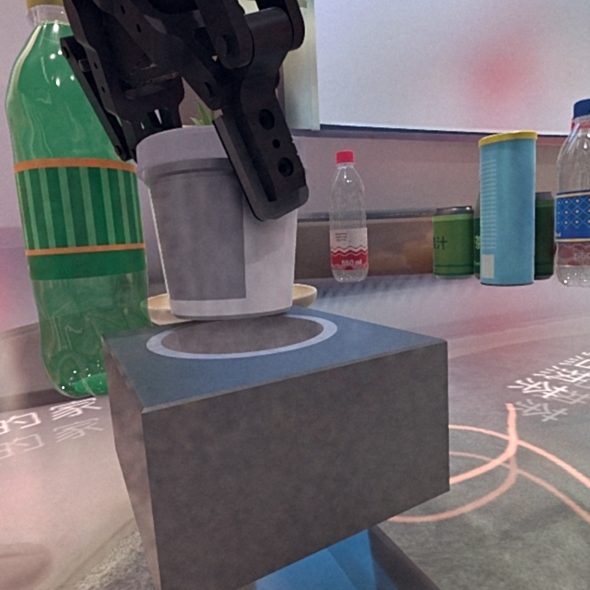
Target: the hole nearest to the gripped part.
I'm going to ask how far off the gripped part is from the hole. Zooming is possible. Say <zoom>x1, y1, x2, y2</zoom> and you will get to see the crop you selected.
<zoom>70, 130, 400, 460</zoom>
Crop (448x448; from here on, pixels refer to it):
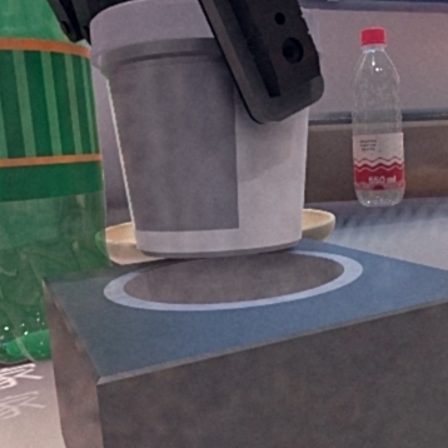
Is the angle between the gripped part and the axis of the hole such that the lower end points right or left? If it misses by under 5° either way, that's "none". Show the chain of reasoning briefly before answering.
Lower end at (221, 246)
50 mm back along its center line: (211, 88)
If it were straight, that would be at (207, 87)
The difference has a component of 3.2 px right
At about 3.25 px/mm, that's 3.2 / 3.25 = 1.0 mm
Its back end leans asin(1.0 / 50) = 1° that way, so its lower end points left
Answer: none
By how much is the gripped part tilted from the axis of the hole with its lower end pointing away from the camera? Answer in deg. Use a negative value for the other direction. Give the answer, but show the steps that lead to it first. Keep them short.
If it were straight, the gripped part would be seen about 81° from end-on
It's seen about 83° from end-on
Its back end leans 83 - 81 = 2° away from the camera, so its lower end points toward the camera
Answer: -2
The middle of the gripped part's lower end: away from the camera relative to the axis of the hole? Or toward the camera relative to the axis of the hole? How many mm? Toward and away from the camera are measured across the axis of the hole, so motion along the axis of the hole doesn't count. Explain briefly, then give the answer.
Lower end at (221, 246), hole at (236, 274)
Gap along the axis ≈ 3.6 mm
Pushed straight in, it lands at (222, 257)
Its miss has a component of 17.7 px away from the camera
Scale that way ≈ 0.65 px/mm
Offset = 17.7 / 0.65 = 27.2 mm
Answer: away, 27.2 mm
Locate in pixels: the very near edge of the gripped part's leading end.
(221, 257)
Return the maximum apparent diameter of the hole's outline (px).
221 px
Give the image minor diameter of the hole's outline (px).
47 px
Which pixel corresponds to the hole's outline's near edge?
(239, 302)
